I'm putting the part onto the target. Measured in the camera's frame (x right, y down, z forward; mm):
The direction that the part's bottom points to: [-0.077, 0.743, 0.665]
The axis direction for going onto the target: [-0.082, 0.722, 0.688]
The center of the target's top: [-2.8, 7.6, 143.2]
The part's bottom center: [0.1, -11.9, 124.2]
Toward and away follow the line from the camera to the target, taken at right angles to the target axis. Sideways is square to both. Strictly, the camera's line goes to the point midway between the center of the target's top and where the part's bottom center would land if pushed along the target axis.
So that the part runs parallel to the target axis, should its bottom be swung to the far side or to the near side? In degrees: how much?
far side, 1.7 degrees
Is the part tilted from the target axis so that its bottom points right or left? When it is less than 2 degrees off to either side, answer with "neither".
neither
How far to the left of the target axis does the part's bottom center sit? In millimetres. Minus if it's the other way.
-0.7
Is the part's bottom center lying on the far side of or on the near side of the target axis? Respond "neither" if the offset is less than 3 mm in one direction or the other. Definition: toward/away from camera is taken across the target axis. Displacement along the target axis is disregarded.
neither
